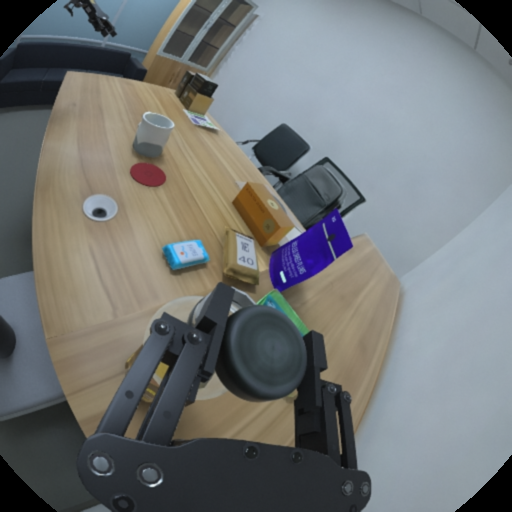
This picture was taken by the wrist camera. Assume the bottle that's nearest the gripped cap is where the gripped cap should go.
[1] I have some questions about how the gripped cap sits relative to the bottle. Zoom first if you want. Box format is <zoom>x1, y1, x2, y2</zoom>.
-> <zoom>110, 190, 400, 480</zoom>
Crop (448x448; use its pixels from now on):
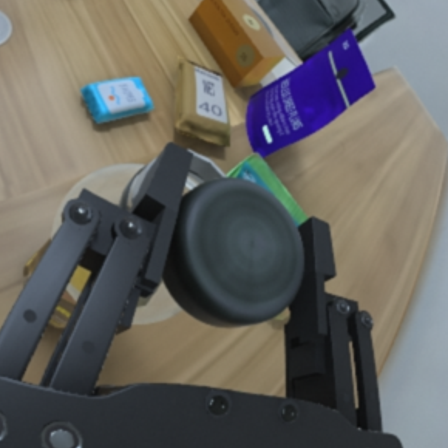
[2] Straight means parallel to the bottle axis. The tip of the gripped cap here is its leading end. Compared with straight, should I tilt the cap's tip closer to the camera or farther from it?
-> Closer to the camera.
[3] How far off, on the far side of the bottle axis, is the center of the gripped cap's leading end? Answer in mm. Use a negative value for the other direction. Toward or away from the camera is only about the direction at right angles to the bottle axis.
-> -8
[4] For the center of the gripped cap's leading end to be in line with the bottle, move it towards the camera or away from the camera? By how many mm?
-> 8 mm away
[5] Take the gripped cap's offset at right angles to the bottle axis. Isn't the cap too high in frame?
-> No
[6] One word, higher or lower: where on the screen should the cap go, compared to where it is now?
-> higher
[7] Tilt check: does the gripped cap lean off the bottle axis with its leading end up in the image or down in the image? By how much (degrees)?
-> 0 degrees
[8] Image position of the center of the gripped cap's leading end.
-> (224, 256)
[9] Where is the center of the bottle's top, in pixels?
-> (193, 197)
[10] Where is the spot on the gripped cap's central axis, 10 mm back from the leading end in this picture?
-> (245, 247)
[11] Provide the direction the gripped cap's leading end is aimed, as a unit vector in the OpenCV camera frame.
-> [-0.54, 0.56, 0.63]
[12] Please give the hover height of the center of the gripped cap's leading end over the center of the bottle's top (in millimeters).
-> 9
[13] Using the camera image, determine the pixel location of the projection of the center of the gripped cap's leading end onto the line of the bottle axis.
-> (208, 186)
